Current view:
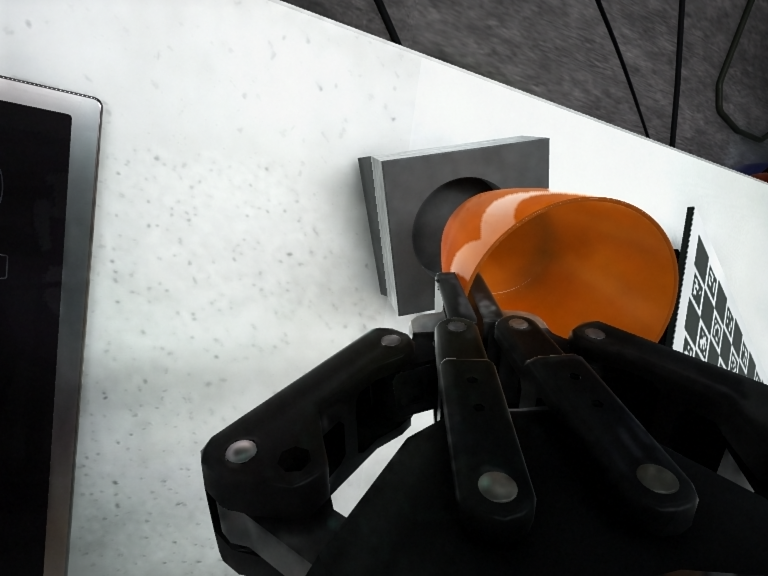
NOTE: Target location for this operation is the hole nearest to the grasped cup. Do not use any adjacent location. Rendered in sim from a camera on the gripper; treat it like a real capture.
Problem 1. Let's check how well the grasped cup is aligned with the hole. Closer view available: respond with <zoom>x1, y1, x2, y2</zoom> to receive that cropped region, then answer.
<zoom>390, 130, 680, 420</zoom>
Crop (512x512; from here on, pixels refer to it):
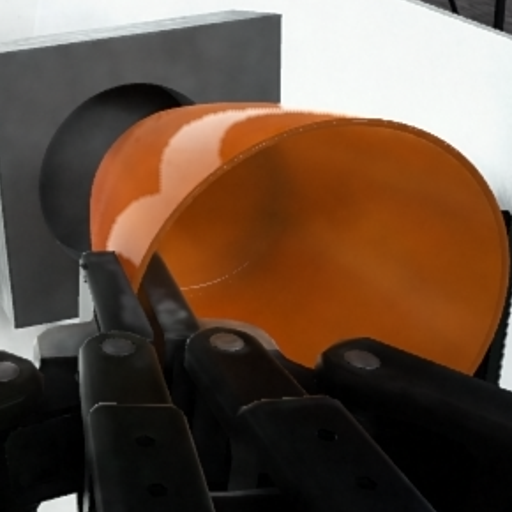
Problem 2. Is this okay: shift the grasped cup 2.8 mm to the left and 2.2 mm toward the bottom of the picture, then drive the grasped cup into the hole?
No. Tilt the grasped cup's back end 2.3 degrees to the right and 3.7 degrees toward the top of the picture, pivoting on its leading end. Then make that move, and slide it straight in.
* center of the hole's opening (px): (133, 181)
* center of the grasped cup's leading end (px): (176, 195)
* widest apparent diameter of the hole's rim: 197 px
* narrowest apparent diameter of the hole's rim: 176 px
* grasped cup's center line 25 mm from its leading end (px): (210, 225)
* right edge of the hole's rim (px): (223, 177)
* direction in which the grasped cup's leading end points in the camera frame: [-0.15, -0.39, 0.91]
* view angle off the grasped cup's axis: 27.3 degrees
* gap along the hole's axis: 26.6 mm
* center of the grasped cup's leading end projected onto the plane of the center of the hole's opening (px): (142, 174)
